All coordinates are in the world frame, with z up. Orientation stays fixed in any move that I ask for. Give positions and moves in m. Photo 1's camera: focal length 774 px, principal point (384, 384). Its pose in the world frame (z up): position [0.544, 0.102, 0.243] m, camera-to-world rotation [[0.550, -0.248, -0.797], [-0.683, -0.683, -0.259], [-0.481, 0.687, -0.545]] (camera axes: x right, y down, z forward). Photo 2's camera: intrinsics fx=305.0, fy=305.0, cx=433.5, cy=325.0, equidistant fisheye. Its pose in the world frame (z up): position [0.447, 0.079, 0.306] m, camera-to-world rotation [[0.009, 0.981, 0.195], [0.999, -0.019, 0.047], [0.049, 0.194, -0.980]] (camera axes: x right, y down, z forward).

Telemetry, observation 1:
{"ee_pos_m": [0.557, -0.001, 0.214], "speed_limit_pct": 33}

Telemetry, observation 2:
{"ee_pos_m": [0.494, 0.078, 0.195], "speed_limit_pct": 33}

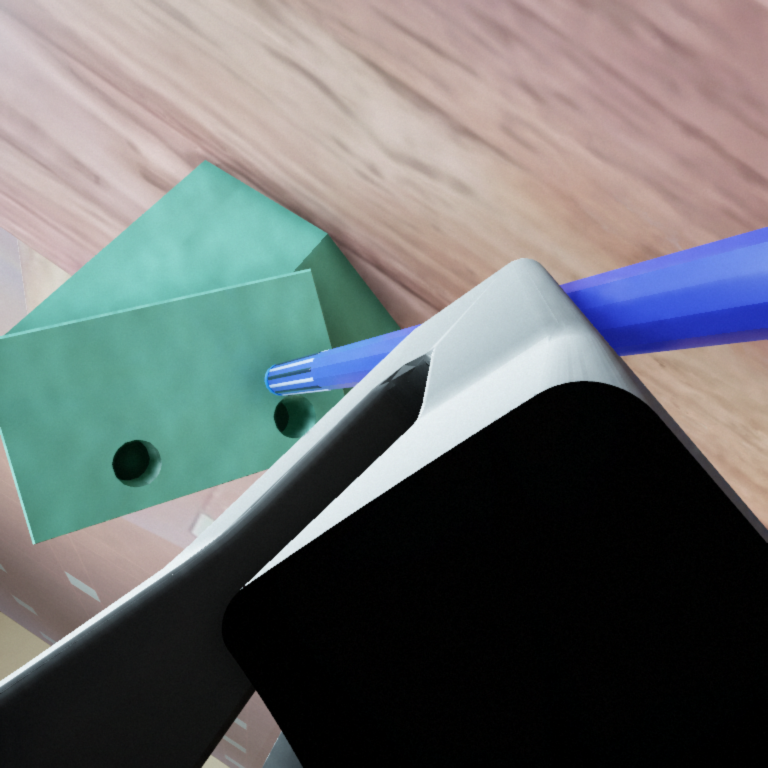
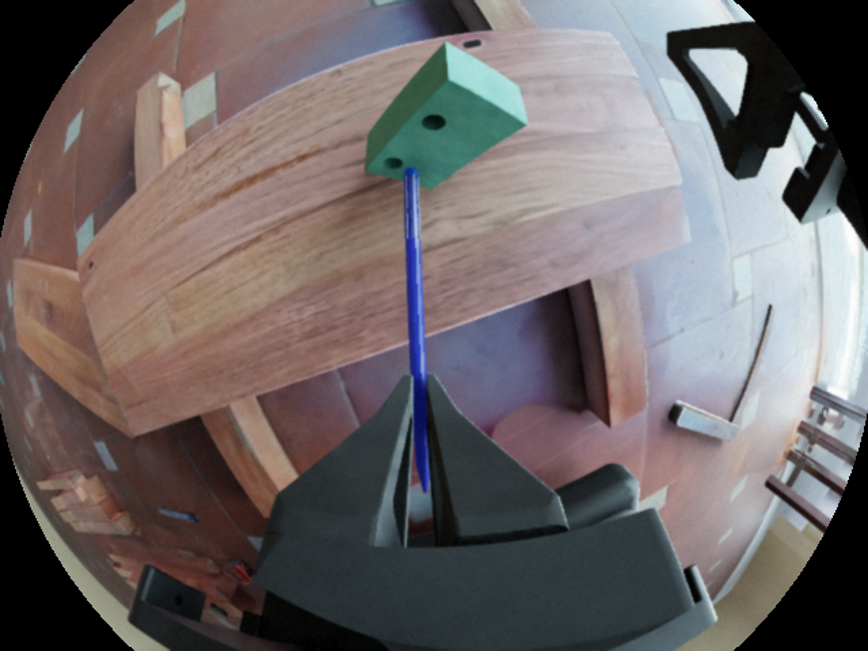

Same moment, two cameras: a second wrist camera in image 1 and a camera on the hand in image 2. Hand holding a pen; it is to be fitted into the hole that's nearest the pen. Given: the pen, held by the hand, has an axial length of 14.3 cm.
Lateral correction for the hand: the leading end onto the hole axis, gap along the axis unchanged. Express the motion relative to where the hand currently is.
[-0.001, -0.008, 0.003]
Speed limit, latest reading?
33%
